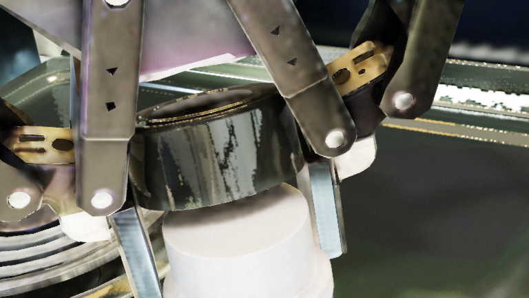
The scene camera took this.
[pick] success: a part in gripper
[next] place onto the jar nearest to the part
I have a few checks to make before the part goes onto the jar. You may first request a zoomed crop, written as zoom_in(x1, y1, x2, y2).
zoom_in(90, 48, 340, 298)
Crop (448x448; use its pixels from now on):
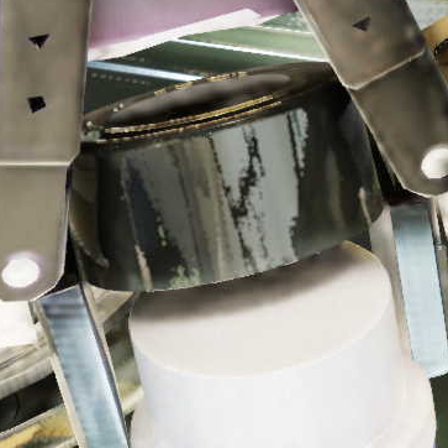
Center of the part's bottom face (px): (233, 238)
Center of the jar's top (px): (258, 298)
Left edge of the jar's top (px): (126, 325)
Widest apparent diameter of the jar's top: 265 px
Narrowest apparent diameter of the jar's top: 138 px
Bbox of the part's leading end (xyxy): [84, 191, 384, 292]
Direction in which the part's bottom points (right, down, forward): [0.22, 0.95, 0.21]
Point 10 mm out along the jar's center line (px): (246, 238)
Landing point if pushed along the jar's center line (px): (243, 285)
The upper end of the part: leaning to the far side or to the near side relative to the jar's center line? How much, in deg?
16° to the far side
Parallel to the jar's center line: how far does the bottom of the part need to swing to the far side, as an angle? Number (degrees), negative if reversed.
+16
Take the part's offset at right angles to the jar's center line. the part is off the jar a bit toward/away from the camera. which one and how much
away, 4.3 mm
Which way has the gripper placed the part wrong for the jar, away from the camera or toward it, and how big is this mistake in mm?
Away from the camera, 4.3 mm.
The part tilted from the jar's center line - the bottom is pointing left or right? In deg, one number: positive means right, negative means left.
+2
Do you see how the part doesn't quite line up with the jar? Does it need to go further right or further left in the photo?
It needs to go further right.
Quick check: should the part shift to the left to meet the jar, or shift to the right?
It should shift to the right.
